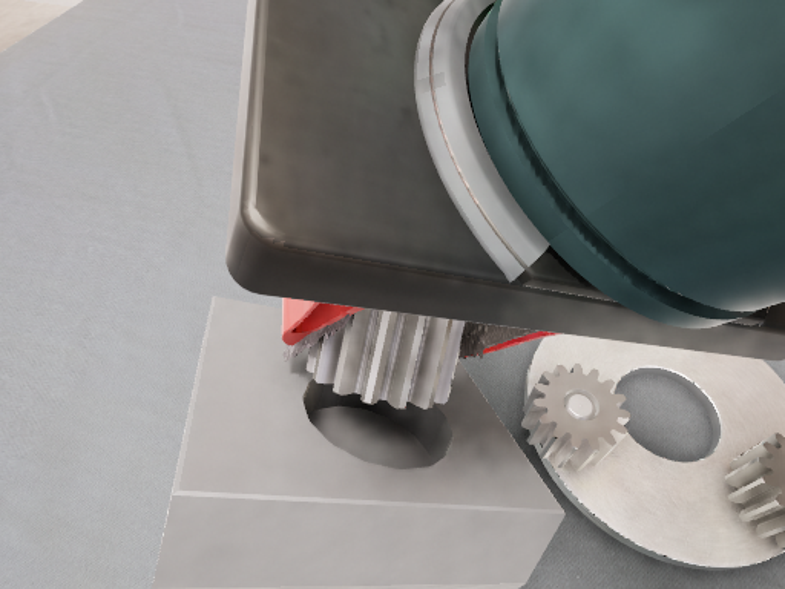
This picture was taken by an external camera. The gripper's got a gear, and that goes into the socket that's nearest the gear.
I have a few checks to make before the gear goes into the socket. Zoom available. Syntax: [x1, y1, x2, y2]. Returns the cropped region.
[260, 260, 570, 570]
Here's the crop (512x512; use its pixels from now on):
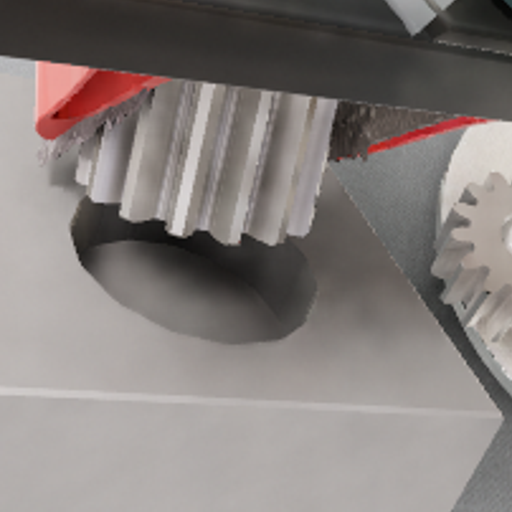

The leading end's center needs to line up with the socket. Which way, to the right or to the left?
Right

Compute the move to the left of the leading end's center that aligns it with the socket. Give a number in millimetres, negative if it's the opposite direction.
-4

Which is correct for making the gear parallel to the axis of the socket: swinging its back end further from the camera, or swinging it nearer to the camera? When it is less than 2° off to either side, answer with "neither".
Nearer

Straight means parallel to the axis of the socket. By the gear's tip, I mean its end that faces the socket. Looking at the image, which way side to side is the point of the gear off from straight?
Right

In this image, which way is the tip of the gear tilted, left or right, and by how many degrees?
Right, 8 degrees

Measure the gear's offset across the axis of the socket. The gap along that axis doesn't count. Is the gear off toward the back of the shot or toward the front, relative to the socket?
Toward the back

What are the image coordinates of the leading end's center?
(194, 196)

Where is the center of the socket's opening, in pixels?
(196, 250)

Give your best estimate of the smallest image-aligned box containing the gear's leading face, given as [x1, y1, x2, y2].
[76, 156, 311, 246]

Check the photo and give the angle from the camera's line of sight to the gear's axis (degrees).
72°

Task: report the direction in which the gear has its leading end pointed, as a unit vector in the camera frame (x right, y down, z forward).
[-0.21, 0.97, 0.14]

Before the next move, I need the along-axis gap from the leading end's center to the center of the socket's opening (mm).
9 mm

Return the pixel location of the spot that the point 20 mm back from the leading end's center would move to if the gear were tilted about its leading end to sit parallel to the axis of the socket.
(230, 97)

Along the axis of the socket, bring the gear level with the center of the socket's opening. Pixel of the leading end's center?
(179, 239)
